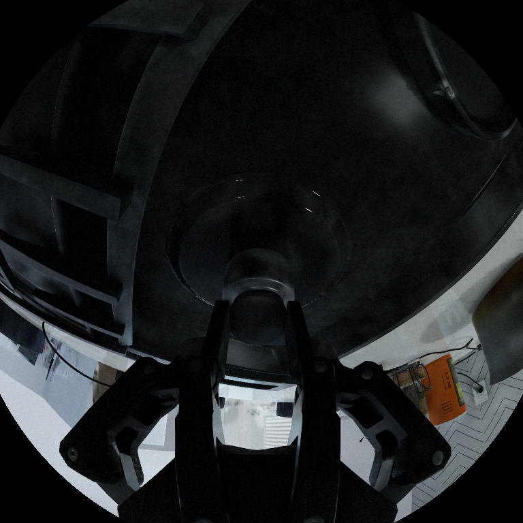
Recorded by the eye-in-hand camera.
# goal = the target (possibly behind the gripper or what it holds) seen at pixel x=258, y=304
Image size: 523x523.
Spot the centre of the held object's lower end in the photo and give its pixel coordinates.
x=257, y=317
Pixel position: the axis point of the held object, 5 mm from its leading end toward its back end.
x=257, y=322
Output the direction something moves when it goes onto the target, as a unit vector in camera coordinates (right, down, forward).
[0.00, -0.69, 0.72]
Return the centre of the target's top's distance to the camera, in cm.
12.4 cm
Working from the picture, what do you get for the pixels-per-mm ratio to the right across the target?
1.6
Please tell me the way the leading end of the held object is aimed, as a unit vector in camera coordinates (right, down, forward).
[-0.01, -0.30, 0.96]
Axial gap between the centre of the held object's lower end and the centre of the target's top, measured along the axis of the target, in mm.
9.1 mm
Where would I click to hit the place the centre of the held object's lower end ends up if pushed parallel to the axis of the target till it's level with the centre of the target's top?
x=257, y=304
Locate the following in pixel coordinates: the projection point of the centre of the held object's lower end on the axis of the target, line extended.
x=258, y=317
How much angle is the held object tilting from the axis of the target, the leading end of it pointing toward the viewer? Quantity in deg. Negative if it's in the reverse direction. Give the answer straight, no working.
-27
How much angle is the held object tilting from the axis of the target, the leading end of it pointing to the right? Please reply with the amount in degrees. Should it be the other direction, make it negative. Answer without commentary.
0
